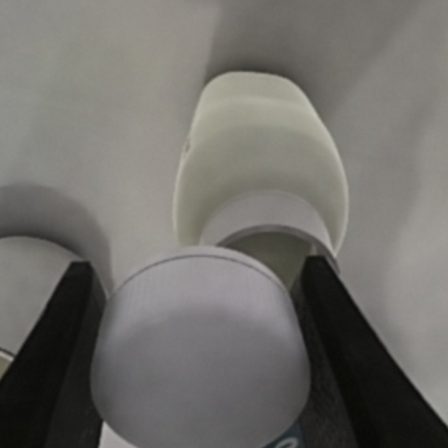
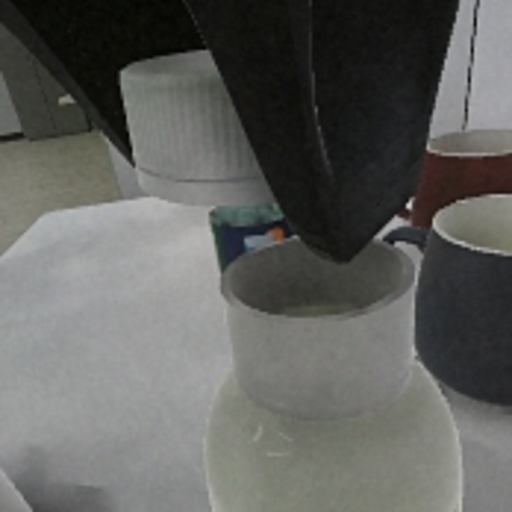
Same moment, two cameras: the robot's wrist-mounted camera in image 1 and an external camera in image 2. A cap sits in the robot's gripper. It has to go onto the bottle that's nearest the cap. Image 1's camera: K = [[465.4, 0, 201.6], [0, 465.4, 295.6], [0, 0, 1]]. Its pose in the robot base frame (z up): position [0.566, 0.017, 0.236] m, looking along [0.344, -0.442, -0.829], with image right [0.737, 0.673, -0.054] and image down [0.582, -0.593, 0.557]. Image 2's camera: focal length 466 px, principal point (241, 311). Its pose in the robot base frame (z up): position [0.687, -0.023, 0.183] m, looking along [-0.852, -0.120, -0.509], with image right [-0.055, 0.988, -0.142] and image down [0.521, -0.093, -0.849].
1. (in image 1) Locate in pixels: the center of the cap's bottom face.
(199, 331)
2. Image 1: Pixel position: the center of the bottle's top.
(267, 290)
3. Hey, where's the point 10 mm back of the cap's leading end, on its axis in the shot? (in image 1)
(200, 364)
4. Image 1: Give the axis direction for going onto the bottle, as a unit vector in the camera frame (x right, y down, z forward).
[0.05, -0.56, 0.83]
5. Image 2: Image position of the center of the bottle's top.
(313, 271)
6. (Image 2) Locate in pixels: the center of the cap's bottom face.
(247, 166)
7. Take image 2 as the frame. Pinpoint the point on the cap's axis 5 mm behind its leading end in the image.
(245, 137)
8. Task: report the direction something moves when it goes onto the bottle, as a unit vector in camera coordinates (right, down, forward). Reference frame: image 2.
[0.14, 0.85, 0.51]
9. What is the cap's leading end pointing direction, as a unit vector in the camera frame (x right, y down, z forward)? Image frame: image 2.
[0.08, 0.83, 0.55]
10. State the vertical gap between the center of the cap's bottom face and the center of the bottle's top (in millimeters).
16.5 mm
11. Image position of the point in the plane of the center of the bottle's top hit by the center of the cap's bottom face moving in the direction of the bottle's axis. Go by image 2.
(259, 251)
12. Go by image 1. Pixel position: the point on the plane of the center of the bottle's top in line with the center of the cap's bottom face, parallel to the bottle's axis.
(203, 287)
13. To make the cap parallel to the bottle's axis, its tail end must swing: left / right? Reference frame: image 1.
Left
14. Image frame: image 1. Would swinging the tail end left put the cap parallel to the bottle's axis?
Yes
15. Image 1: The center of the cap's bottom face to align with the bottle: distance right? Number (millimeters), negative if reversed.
14.7
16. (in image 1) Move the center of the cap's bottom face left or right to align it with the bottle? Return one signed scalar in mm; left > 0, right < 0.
-14.7
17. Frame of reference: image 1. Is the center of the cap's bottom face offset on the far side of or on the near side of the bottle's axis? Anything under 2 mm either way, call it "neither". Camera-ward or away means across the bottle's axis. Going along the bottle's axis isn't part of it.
neither
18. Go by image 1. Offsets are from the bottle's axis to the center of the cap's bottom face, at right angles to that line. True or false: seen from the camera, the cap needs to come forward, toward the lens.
False
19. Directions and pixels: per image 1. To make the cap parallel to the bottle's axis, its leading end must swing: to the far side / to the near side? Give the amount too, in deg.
Near side, 1°
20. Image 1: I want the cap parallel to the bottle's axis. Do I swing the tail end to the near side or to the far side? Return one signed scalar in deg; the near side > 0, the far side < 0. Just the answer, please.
-1
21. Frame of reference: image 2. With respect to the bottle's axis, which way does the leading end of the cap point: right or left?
Left
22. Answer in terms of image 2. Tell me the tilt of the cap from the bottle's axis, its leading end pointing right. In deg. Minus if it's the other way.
-4
